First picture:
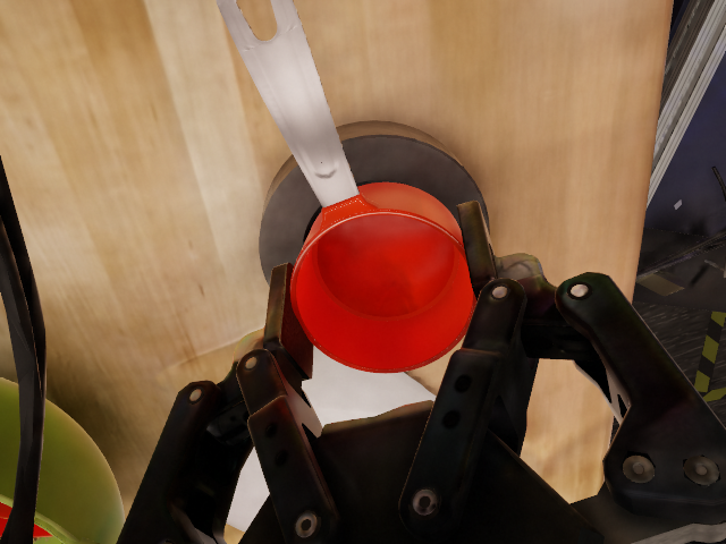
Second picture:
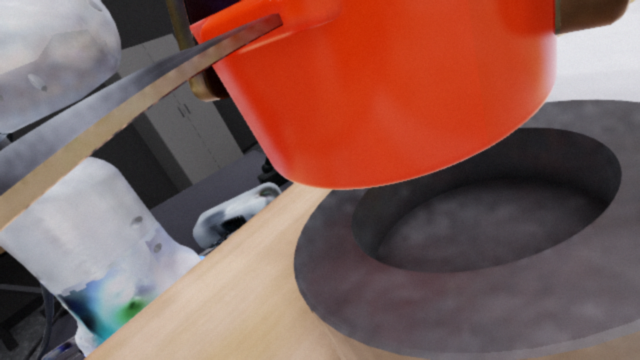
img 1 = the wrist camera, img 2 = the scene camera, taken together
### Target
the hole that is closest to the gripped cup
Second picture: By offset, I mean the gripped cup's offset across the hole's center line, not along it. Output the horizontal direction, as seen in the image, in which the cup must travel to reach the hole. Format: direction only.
right

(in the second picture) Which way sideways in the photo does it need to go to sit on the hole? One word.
right

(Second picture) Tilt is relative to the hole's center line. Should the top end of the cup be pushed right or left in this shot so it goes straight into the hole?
Left.

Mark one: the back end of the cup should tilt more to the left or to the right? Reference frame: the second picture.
left

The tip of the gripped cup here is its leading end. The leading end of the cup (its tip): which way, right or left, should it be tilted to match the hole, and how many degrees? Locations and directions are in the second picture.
Right, 4°

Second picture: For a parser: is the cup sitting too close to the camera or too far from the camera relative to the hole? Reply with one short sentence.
It is too close to the camera.

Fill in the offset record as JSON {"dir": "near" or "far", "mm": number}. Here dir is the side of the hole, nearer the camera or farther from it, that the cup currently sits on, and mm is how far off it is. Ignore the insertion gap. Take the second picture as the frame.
{"dir": "near", "mm": 9.1}

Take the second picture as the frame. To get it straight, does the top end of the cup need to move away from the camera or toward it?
Away

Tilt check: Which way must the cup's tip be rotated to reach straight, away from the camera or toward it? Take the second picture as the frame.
The tip must be rotated 8° toward the camera.

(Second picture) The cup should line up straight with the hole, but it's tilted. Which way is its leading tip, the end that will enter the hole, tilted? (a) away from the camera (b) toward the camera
a
